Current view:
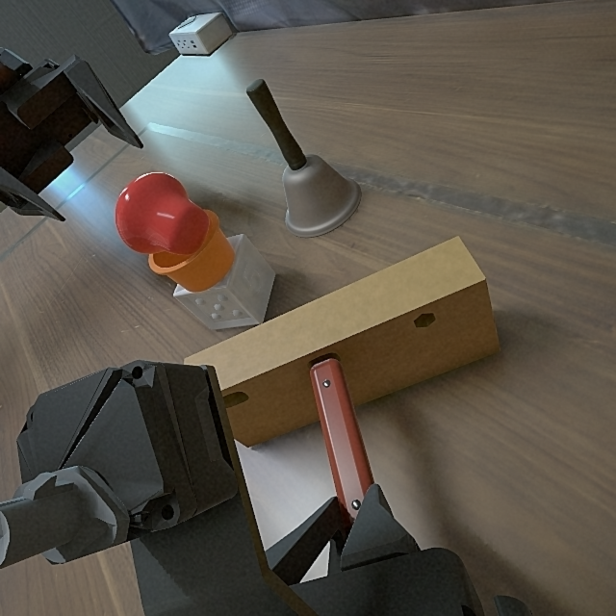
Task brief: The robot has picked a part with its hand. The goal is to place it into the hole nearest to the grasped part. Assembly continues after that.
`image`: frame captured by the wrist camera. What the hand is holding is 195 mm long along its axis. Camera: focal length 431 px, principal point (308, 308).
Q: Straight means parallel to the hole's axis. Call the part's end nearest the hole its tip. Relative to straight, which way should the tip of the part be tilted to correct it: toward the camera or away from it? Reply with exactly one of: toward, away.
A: away

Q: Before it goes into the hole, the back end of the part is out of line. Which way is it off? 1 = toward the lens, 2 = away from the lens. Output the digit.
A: 2

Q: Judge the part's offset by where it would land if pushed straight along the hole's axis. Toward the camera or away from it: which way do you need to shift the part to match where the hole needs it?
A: Away

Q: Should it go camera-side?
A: No.
